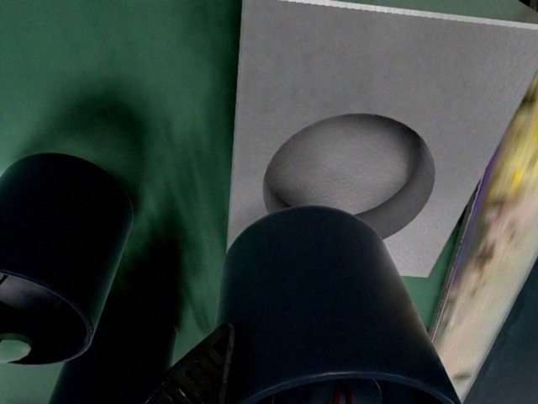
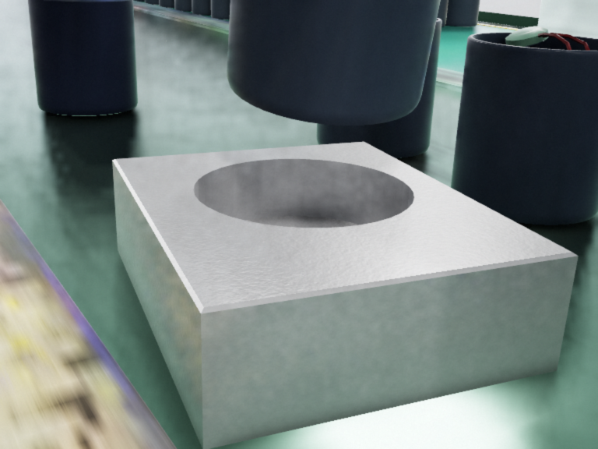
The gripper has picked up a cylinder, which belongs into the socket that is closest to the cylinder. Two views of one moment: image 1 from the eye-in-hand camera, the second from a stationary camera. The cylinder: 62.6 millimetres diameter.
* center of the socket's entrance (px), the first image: [347, 189]
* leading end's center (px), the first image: [305, 275]
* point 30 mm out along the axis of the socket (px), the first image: [360, 245]
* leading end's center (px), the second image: [323, 88]
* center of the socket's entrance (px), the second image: [303, 188]
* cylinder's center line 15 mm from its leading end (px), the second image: [328, 43]
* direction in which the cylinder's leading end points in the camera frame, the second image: [-0.10, 0.85, 0.52]
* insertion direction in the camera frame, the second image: [-0.03, 0.93, 0.35]
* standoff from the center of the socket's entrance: 26 mm
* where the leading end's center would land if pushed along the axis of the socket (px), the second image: [319, 165]
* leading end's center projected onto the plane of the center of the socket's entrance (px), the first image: [300, 228]
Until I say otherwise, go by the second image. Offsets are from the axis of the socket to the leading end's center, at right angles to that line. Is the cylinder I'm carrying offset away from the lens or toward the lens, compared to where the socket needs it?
It's offset away from the lens.
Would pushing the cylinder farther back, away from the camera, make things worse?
Yes
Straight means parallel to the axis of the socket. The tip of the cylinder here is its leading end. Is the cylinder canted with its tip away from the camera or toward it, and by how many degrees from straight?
Tip away from the camera, 10°
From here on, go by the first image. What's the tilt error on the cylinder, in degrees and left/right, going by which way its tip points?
4° left
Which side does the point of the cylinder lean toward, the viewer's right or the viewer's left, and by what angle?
The viewer's left, 4°
